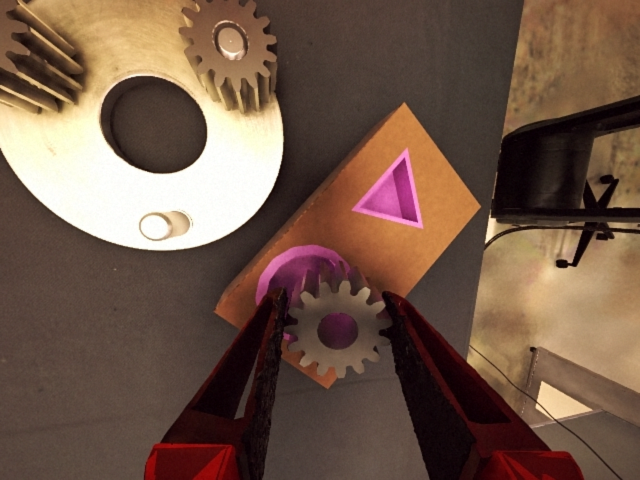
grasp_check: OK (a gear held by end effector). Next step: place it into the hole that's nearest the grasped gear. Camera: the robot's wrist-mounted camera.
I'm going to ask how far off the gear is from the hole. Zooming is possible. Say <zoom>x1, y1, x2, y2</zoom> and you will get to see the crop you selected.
<zoom>230, 210, 440, 420</zoom>
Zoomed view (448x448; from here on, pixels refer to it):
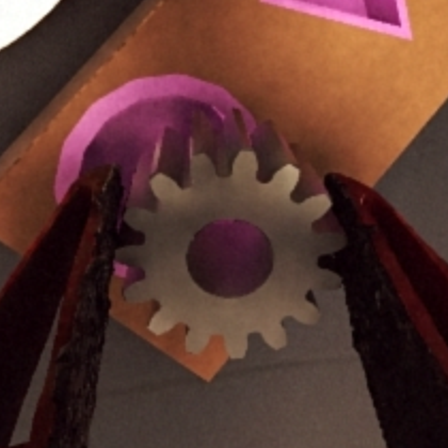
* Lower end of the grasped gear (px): [222, 194]
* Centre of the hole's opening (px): [167, 180]
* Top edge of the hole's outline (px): [166, 94]
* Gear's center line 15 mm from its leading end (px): [226, 228]
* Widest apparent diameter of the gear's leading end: 181 px
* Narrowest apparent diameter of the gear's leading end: 166 px
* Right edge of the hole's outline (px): [249, 173]
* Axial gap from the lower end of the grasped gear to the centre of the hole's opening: 16 mm
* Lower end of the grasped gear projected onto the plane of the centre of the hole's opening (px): [203, 169]
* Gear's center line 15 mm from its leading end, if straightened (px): [244, 223]
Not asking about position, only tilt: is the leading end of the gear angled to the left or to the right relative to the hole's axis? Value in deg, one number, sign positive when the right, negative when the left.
+14
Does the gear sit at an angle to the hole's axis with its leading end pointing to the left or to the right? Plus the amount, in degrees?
14 degrees right
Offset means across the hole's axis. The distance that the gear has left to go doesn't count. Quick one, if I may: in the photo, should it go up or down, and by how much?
Down, 2 mm
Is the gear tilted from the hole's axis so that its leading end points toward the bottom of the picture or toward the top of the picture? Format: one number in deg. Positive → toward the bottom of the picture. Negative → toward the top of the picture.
-3
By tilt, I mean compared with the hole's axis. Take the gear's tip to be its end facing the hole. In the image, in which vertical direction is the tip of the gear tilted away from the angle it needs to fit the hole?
Up
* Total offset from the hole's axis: 10 mm
